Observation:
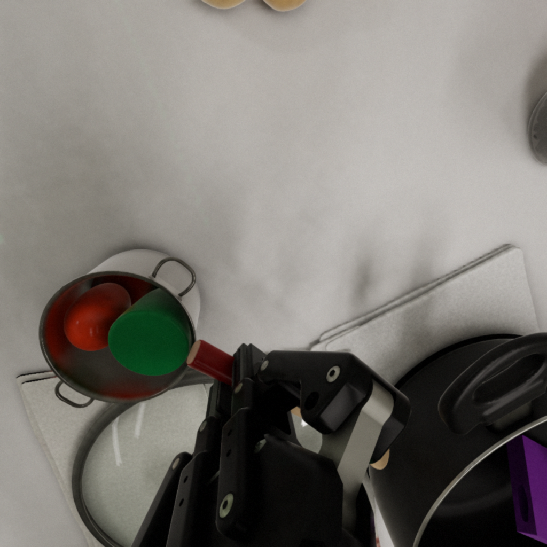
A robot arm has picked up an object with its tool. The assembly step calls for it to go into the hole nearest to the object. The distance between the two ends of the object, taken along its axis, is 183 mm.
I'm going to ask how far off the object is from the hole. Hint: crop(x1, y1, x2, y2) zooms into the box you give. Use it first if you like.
crop(317, 317, 547, 547)
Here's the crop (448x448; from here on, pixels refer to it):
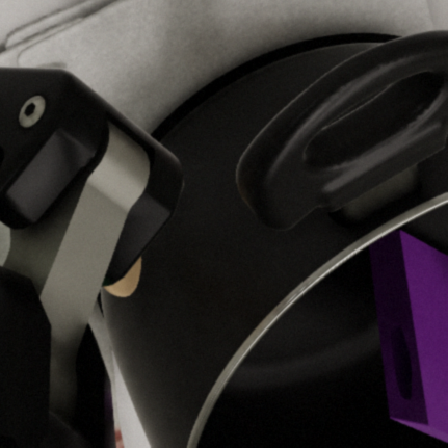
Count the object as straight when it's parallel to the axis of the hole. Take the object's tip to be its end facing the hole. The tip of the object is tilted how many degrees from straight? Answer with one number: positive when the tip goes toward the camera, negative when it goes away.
-13°
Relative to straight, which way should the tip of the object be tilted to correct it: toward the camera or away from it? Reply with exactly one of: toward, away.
toward
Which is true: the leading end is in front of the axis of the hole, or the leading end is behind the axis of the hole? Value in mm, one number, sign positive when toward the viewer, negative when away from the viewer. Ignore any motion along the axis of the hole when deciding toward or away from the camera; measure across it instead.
1.5
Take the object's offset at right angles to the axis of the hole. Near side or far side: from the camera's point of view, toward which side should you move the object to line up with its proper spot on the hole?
Far side
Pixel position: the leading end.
[138, 263]
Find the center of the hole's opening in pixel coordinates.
[401, 360]
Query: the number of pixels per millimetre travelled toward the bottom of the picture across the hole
2.3
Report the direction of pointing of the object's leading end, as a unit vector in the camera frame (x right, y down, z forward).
[0.71, 0.53, 0.45]
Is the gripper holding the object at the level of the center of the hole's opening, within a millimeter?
no
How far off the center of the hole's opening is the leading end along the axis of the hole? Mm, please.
165.7 mm
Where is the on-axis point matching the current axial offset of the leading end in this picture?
[142, 238]
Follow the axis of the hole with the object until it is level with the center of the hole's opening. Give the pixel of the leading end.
[402, 382]
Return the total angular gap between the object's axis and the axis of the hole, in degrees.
13
